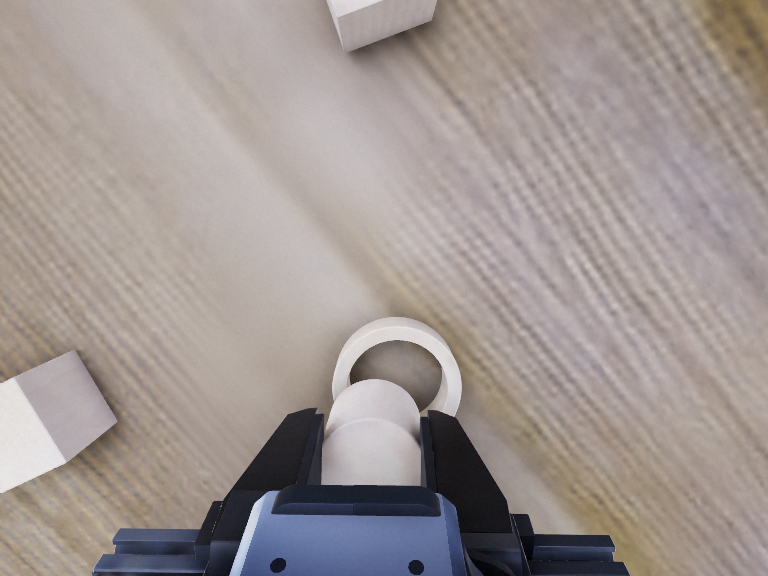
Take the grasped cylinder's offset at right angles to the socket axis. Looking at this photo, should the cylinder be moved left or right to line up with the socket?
It should be moved right.
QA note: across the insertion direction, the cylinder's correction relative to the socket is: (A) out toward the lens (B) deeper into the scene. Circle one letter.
A
